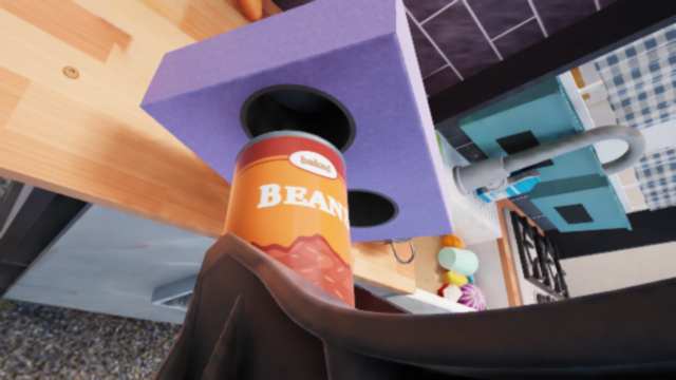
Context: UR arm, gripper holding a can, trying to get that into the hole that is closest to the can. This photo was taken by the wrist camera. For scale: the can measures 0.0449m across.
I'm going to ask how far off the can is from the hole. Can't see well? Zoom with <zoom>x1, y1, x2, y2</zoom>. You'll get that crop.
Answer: <zoom>190, 60, 460, 330</zoom>
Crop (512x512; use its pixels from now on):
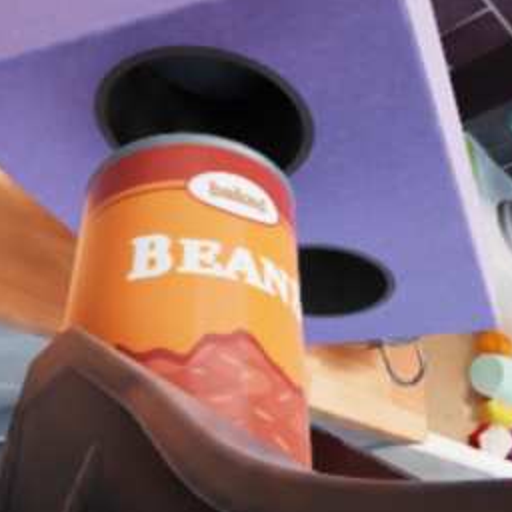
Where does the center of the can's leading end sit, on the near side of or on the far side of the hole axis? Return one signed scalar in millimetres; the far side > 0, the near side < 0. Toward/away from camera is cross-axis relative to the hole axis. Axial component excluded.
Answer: -0.3
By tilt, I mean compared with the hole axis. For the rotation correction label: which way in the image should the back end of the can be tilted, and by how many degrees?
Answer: Left, 5.1°
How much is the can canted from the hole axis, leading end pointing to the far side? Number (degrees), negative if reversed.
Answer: 7.9
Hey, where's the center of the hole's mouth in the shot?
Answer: (205,129)
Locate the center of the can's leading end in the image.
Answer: (191,208)
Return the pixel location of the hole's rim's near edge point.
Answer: (217,57)
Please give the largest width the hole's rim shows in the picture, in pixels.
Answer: 201 px
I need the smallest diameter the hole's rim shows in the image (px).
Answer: 129 px
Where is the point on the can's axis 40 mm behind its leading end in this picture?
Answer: (183,375)
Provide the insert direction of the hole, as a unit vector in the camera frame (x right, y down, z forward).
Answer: [0.07, -0.86, 0.51]
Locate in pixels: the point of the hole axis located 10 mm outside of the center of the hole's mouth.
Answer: (199,163)
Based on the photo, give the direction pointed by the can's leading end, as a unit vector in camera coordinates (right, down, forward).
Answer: [-0.04, -0.79, 0.61]
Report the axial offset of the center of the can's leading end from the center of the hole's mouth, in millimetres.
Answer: 22.5 mm
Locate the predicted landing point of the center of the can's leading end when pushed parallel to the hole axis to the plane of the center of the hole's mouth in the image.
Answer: (205,128)
